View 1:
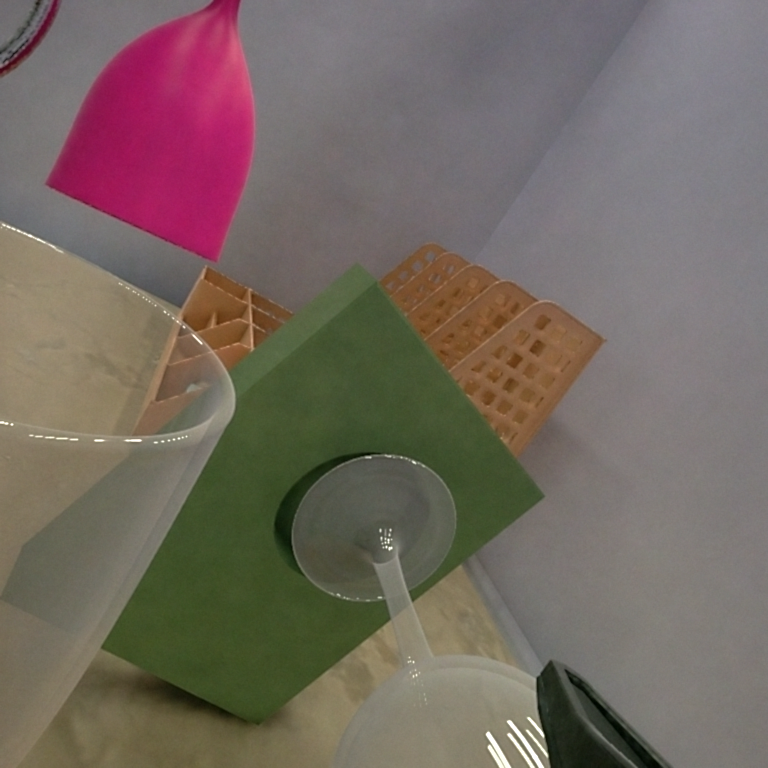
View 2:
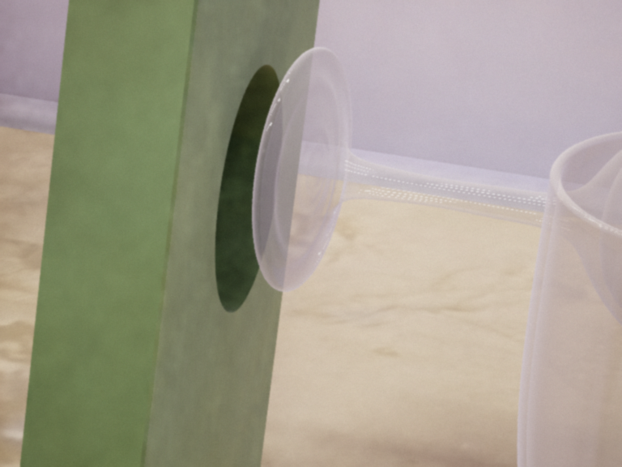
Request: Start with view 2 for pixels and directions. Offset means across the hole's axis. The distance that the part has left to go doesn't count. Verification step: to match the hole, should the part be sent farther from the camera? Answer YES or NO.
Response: YES
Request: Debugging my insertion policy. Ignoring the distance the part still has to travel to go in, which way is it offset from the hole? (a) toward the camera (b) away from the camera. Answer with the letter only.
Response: a
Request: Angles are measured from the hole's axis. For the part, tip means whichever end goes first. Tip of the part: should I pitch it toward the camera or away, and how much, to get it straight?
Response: Toward, 8.7°
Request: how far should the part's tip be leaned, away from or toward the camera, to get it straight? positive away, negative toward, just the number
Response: -8.7°
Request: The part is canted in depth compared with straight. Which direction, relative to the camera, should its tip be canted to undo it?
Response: Toward the camera
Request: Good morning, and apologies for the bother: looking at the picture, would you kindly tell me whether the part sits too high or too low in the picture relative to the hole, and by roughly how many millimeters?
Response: Too high, by 8 mm
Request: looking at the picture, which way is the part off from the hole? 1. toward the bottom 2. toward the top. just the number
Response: 2
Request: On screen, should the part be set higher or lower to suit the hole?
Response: lower
